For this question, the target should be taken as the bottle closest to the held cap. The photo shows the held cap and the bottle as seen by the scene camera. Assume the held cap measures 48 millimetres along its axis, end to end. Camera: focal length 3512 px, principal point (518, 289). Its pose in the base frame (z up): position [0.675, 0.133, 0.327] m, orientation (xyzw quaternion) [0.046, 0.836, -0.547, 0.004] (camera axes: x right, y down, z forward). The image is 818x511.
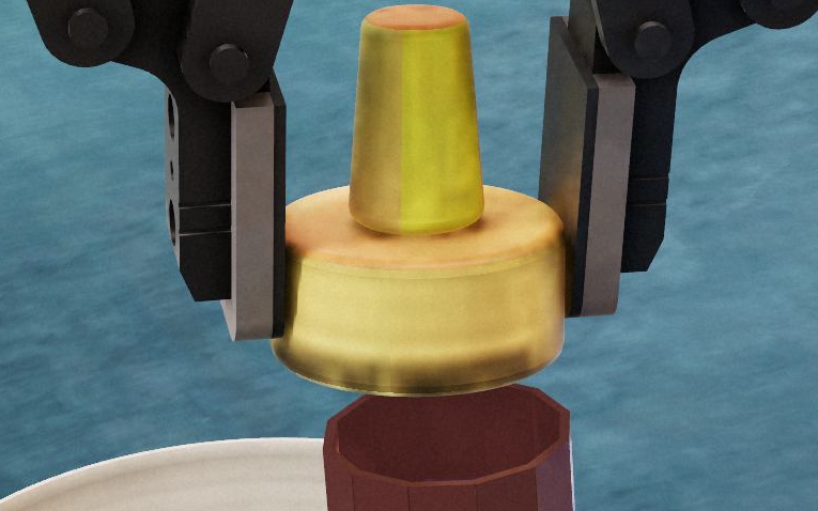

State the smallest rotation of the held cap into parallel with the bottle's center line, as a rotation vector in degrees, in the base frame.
[-5, 4, 0]
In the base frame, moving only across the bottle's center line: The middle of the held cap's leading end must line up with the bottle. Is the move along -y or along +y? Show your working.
Move right ≈ 3.3 mm, along [-1.00, 0.02, 0.00]
Move to the far side ≈ -2.8 mm, along [-0.02, -1.00, 0.00]
y: 3.3 × 0.02 + -2.8 × -1.0 = 2.9 mm
=> +y
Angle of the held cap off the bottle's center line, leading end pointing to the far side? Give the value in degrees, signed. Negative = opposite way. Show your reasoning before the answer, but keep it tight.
If it were straight, the held cap would be seen about 65° from end-on
It's seen about 71° from end-on
Its top leans 71 - 65 = 6° to the far side, so its leading end points to the near side
=> -6
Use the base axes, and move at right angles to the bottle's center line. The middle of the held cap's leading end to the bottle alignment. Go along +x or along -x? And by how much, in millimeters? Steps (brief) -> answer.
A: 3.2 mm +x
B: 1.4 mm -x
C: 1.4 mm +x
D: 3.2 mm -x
Move right ≈ 3.3 mm, along [-1.00, 0.02, 0.00]
Move to the far side ≈ -2.8 mm, along [-0.02, -1.00, 0.00]
x: 3.3 × -1.0 + -2.8 × -0.02 = -3.2 mm
=> D
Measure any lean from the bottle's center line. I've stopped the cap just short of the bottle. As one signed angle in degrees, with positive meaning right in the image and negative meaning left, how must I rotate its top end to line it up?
-4°
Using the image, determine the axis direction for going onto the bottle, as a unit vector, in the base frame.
[0.00, 0.00, -1.00]
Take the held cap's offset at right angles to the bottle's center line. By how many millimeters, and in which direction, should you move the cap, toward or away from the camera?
2.8 mm toward the camera
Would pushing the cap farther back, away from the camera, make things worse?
Yes
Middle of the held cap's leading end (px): (417, 350)
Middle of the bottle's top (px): (447, 429)
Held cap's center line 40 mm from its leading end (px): (415, 72)
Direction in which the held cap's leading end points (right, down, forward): [0.00, 0.95, 0.31]
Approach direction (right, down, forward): [0.06, 0.91, 0.40]
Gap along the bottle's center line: 11.2 mm
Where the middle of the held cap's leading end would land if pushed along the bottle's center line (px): (422, 422)
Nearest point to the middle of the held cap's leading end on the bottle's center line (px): (441, 357)
